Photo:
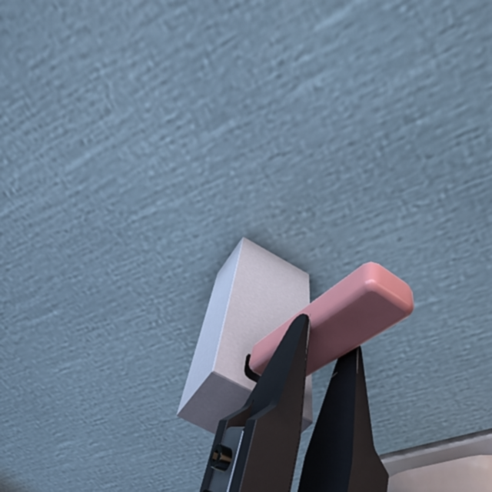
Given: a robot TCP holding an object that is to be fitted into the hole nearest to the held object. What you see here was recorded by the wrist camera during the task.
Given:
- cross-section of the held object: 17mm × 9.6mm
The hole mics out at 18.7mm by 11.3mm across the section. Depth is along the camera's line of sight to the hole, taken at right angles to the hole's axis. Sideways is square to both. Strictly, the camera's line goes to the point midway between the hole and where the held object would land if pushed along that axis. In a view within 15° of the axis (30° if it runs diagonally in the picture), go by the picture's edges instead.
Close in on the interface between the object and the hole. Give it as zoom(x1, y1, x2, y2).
zoom(170, 210, 420, 460)
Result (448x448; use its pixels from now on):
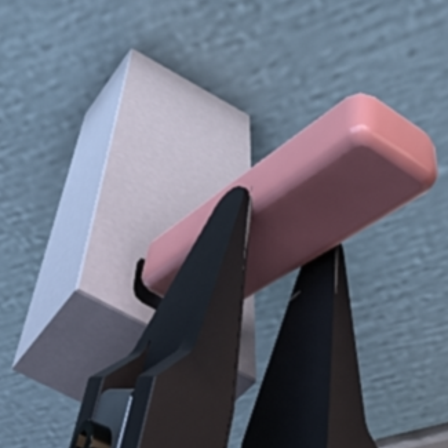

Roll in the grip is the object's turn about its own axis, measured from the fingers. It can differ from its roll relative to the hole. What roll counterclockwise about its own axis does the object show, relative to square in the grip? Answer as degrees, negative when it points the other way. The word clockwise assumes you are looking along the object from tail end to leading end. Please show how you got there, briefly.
Across its leading end, its midline runs from (140, 266) to (206, 303)
Square in the fingers, that would run from (139, 269) to (206, 300)
So it's rolled about 5° clockwise
So: -5

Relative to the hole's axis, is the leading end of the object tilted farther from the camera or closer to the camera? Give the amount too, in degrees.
farther, 9°

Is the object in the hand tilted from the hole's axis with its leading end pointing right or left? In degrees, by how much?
left, 10°

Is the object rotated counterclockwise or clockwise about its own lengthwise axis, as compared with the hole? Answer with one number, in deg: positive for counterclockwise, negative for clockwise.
+2
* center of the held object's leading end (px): (173, 285)
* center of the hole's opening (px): (177, 297)
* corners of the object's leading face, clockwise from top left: (144, 246), (209, 283), (203, 324), (135, 286)
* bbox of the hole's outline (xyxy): [131, 254, 219, 341]
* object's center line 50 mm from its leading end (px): (366, 157)
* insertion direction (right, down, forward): [-0.51, 0.72, 0.48]
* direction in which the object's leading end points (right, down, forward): [-0.55, 0.55, 0.63]
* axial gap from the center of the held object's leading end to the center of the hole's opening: 1.6 mm
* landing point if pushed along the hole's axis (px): (169, 290)
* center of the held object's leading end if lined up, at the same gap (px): (181, 292)
